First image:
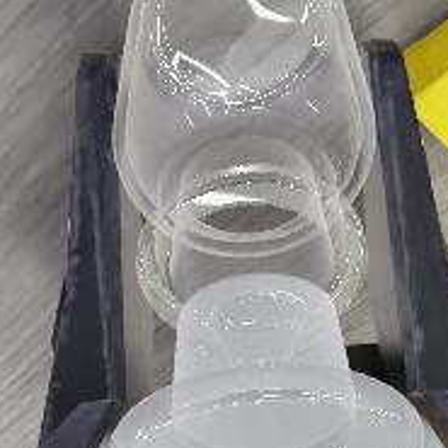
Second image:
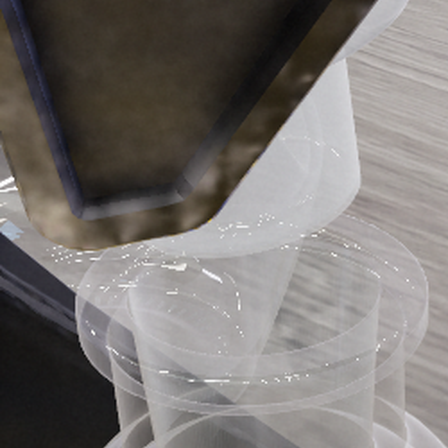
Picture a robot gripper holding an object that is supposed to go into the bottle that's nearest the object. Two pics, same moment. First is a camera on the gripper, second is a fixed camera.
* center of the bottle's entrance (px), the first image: (252, 272)
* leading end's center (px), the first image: (257, 321)
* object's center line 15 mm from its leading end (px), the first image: (264, 419)
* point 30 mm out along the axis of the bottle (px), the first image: (264, 441)
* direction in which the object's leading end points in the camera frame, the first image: [-0.09, -0.81, 0.58]
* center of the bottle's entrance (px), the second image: (253, 283)
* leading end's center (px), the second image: (246, 194)
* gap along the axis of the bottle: 10 mm
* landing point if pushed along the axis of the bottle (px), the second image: (253, 284)
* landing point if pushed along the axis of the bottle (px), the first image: (253, 272)

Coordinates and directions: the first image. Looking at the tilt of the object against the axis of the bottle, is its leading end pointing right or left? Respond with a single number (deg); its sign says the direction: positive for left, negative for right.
0

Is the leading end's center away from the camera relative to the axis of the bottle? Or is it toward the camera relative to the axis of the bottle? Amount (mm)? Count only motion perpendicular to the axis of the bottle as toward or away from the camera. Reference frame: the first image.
0 mm

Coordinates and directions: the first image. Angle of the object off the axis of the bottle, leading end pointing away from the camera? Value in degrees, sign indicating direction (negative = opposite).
-9

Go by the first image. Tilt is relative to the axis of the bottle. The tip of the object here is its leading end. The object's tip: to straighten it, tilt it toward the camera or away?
Away, by 9°.
